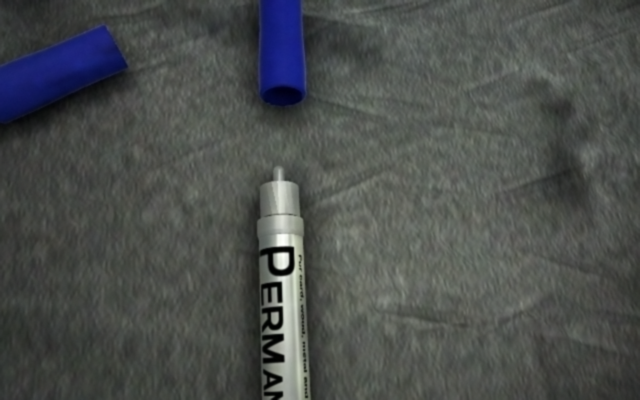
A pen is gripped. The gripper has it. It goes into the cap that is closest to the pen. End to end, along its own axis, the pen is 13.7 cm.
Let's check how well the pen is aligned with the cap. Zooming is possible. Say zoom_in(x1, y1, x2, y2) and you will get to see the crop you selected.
zoom_in(170, 60, 430, 320)
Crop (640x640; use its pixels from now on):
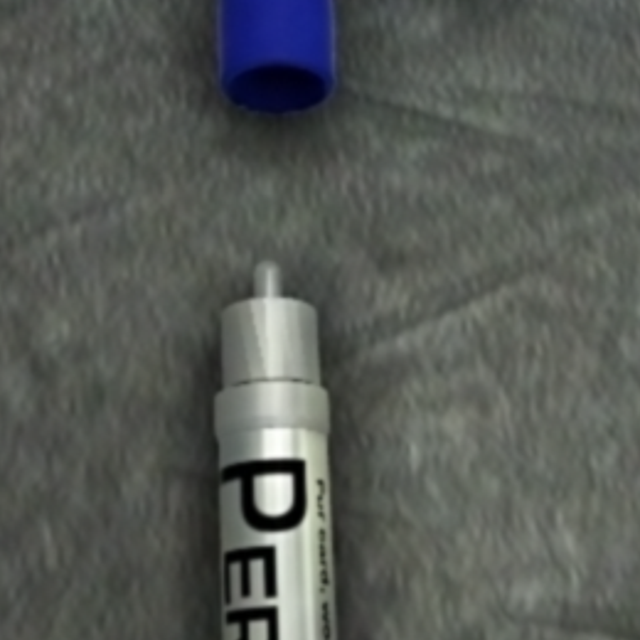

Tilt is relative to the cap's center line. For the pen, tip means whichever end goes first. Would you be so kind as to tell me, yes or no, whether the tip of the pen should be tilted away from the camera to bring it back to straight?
No

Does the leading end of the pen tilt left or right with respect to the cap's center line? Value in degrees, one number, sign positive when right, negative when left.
-1

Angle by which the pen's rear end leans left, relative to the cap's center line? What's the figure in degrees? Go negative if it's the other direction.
-1
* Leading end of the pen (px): (267, 261)
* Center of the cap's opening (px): (277, 89)
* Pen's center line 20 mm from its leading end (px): (272, 401)
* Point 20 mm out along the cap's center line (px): (280, 220)
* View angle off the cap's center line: 62°
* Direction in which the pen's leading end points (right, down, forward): [-0.06, -0.95, 0.31]

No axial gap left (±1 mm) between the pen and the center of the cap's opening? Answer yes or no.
No
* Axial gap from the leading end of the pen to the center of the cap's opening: 26 mm
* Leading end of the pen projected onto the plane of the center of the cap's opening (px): (263, 90)
